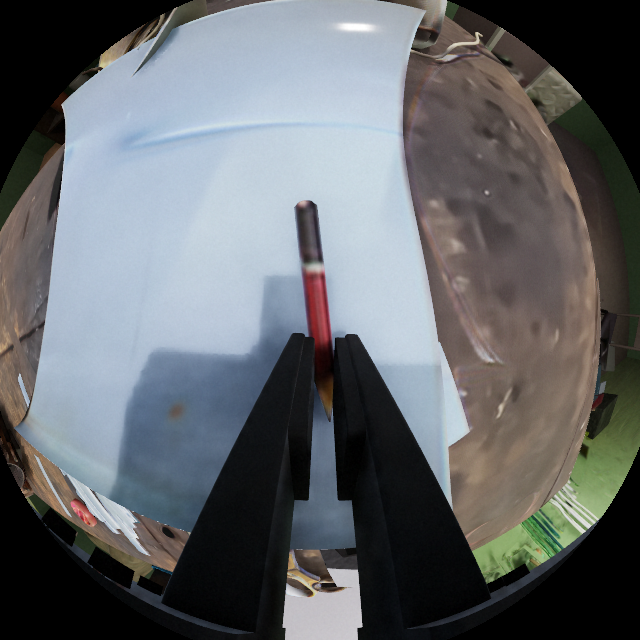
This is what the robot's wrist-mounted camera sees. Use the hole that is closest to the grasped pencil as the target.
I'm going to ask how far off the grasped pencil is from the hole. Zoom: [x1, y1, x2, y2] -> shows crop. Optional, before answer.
[140, 290, 490, 640]
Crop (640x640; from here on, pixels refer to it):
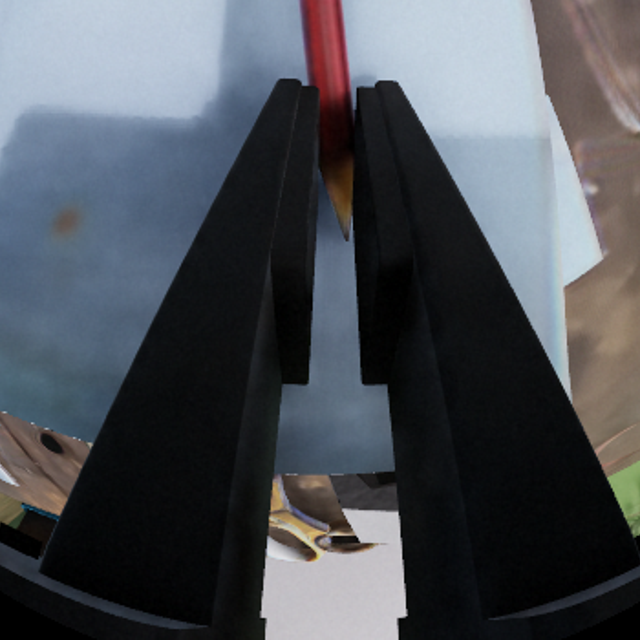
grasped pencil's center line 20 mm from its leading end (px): [335, 141]
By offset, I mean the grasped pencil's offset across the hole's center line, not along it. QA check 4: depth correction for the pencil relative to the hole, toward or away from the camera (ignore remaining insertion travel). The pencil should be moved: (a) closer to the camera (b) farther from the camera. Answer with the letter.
a
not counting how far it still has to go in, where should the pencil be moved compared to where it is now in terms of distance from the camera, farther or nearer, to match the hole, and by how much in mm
nearer, 2.1 mm
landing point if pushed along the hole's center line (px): [402, 459]
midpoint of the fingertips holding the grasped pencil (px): [336, 143]
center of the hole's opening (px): [382, 469]
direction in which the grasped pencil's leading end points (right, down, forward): [0.11, 0.99, 0.10]
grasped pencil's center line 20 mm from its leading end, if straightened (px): [323, 142]
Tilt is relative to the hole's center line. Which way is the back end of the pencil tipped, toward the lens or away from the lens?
Toward the lens
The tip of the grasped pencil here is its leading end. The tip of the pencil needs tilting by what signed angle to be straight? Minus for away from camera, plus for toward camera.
+2°
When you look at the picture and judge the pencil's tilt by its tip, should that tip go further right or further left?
The tip should go further right.
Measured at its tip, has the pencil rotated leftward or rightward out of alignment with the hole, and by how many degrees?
Leftward, 6°
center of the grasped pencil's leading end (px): [347, 240]
